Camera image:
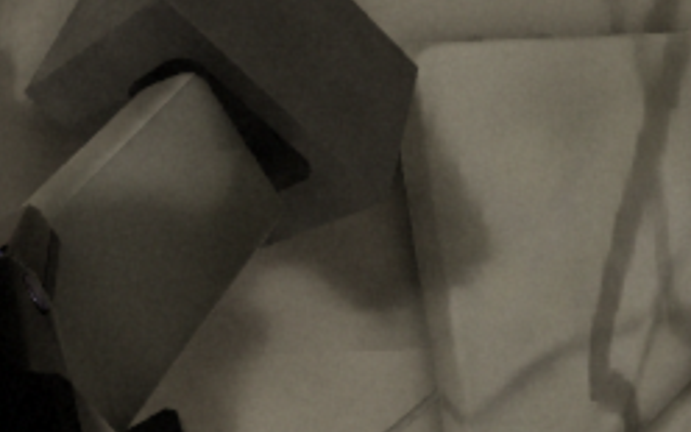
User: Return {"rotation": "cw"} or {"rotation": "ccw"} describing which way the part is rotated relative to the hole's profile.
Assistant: {"rotation": "cw"}
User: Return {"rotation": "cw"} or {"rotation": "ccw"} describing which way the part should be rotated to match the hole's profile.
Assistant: {"rotation": "ccw"}
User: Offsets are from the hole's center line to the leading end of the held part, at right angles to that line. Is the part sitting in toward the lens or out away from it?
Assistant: in
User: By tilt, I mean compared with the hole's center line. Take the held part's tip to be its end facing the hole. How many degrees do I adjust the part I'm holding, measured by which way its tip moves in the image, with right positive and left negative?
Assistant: -14.2°
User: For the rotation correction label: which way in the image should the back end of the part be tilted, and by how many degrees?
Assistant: Right, 14.2°
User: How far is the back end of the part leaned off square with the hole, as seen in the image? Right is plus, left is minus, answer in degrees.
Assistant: -14.2°
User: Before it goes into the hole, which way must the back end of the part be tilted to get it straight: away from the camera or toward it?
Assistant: The back end must be tilted 5.7° away from the camera.
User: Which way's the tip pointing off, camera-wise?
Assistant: Away from the camera.
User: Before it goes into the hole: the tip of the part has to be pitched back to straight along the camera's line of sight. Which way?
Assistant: Toward the lens
